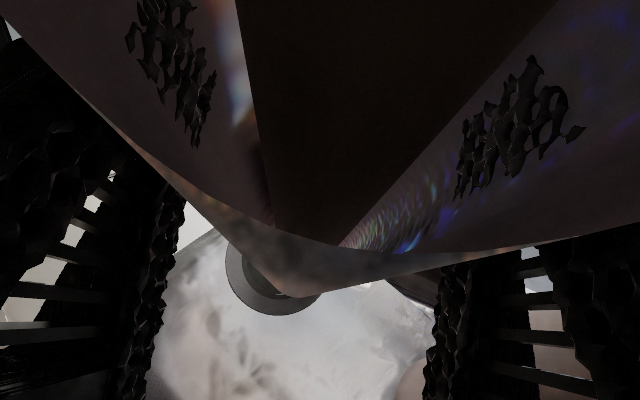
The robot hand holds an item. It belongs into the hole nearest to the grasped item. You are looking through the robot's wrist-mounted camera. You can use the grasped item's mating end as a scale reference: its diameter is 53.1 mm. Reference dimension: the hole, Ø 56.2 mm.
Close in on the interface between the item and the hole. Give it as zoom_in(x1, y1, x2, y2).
zoom_in(210, 150, 410, 350)
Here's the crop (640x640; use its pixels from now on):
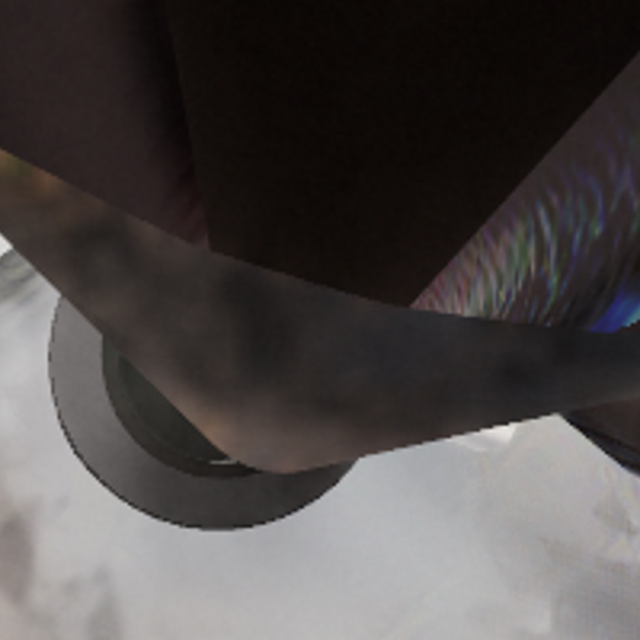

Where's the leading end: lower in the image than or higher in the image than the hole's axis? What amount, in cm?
lower, 0.39 cm

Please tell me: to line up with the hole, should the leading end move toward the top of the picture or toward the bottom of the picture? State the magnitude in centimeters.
up, 0.39 cm

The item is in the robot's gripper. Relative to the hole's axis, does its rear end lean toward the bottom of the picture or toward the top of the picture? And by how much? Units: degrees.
up, 1.8°

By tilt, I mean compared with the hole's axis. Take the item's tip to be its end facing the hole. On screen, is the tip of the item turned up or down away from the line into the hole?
down

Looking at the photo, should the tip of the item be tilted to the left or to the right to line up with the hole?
To the left.

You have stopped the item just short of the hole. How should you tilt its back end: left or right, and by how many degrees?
Right, 5.9°
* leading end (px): (285, 364)
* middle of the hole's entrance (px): (226, 349)
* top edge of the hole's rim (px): (229, 241)
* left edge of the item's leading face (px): (180, 364)
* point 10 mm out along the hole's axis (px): (229, 346)
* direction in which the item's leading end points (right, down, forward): [-0.09, 0.29, 0.95]

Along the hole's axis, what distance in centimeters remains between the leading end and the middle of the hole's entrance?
Unclear from nearly end-on: about 0.00 to 1.60 cm. A side view would settle it.
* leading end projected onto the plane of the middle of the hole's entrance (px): (283, 365)
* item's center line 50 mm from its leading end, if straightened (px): (316, 348)
